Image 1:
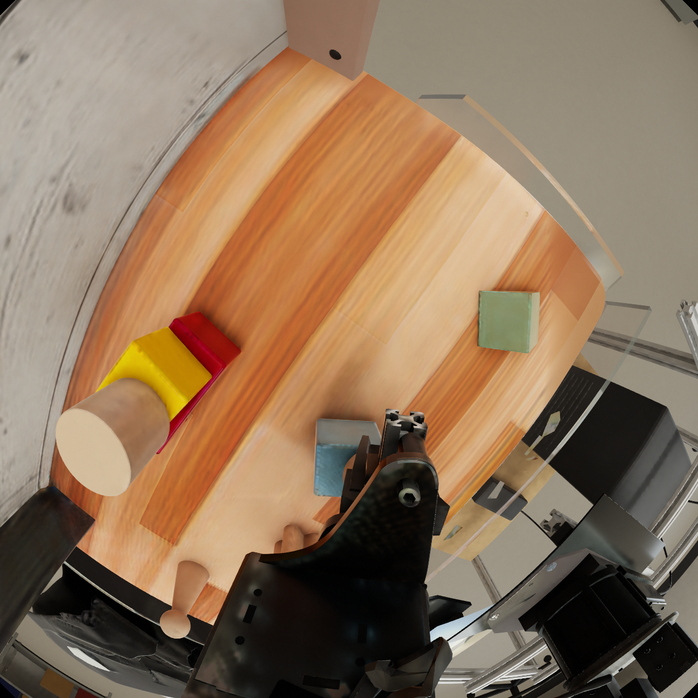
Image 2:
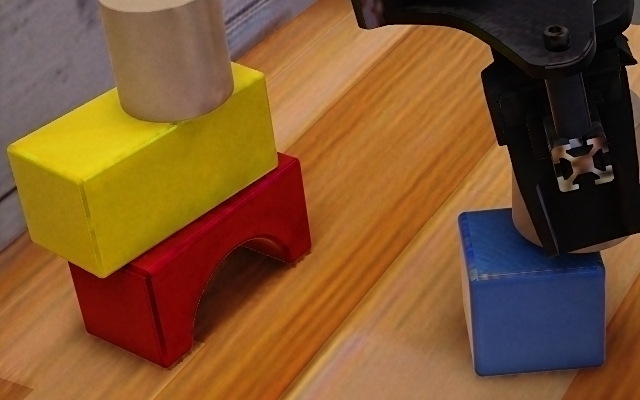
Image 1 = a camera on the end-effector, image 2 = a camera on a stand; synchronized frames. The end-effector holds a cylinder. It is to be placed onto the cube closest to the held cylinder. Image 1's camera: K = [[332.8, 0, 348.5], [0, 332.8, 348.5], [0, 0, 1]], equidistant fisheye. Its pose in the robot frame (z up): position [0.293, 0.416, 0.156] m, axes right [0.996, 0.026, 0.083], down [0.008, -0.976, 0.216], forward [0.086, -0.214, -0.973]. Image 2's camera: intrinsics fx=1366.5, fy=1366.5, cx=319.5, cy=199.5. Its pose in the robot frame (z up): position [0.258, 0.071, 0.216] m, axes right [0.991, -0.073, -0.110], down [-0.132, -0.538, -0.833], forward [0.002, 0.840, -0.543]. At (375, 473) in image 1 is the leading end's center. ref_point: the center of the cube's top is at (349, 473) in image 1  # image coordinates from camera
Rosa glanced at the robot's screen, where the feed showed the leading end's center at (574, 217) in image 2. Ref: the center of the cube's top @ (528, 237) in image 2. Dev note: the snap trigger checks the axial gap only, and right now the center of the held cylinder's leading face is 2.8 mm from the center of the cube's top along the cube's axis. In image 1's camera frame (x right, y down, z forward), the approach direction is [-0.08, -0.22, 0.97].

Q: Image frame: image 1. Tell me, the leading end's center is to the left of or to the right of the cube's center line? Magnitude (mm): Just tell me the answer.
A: 11.4 mm right
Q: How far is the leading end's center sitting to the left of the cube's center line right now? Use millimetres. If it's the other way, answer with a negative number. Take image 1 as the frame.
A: -11.4
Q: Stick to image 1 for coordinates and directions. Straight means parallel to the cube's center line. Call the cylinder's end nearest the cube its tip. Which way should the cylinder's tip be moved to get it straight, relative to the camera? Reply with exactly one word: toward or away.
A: away
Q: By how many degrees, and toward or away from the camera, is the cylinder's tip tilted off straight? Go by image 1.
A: 2 degrees, toward the camera.
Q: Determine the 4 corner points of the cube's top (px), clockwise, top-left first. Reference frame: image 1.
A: (316, 444), (386, 447), (378, 498), (313, 497)
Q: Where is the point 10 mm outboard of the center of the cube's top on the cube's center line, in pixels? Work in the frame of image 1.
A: (351, 486)
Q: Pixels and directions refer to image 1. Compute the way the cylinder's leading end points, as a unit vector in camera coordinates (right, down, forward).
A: [-0.10, -0.24, 0.96]
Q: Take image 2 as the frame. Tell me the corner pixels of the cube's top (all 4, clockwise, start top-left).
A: (457, 209), (583, 197), (606, 267), (470, 280)
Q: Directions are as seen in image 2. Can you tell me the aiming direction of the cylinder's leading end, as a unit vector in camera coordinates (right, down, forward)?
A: [0.09, 0.82, 0.56]
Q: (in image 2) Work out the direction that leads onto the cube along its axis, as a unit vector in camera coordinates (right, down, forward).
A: [0.11, 0.83, 0.54]
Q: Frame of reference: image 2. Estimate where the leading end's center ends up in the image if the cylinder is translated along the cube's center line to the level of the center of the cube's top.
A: (574, 227)
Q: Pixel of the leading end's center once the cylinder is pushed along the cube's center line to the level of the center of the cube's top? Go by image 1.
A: (374, 470)
